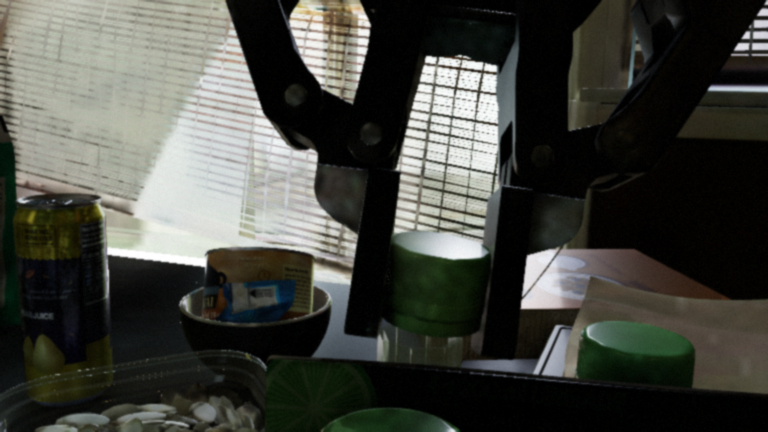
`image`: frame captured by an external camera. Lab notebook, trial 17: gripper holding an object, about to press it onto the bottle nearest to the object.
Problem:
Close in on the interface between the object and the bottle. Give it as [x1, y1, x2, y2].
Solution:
[320, 200, 510, 390]
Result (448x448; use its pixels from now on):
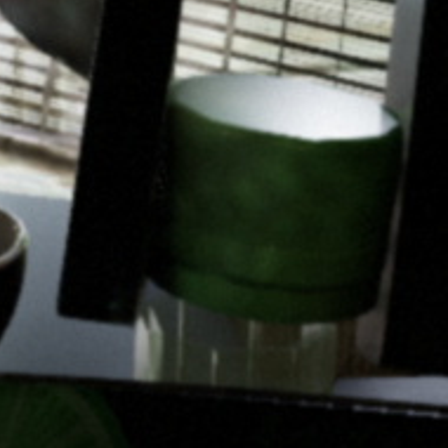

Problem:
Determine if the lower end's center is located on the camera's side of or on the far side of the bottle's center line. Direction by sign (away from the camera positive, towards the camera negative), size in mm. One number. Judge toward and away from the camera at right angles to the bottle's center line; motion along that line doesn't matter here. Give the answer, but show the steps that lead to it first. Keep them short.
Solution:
Lower end at (259, 273), bottle at (235, 316)
Gap along the axis ≈ 5.6 mm
Pushed straight on, it lands at (256, 326)
Its miss has a component of 8.0 px towards the camera
Scale that way ≈ 3.51 px/mm
Offset = 8.0 / 3.51 = 2.3 mm
So: -2.3

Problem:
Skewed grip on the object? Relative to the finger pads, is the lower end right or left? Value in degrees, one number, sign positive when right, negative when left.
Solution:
0

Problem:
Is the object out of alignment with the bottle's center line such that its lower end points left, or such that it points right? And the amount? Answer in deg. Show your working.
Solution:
Lower end at (259, 273)
10 mm back along its center line: (273, 179)
If it were straight, that would be at (263, 177)
The difference has a component of 9.4 px right
At about 10.09 px/mm, that's 9.4 / 10.09 = 0.9 mm
Its rear end leans asin(0.9 / 10) = 5° that way, so its lower end points left
So: Left, 5°

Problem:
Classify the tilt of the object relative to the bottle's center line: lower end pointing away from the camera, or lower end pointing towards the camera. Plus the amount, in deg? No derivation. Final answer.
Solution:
Away, 2°

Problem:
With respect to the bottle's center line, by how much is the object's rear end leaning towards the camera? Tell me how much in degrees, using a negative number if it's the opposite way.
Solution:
2

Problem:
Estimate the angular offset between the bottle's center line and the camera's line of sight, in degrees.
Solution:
69°

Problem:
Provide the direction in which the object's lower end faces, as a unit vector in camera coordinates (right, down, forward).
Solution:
[-0.12, 0.97, 0.22]

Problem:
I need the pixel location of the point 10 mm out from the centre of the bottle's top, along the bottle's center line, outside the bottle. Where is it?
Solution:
(239, 223)

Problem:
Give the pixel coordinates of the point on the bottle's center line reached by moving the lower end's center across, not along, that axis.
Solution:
(237, 264)

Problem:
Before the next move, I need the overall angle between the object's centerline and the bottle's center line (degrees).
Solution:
6°
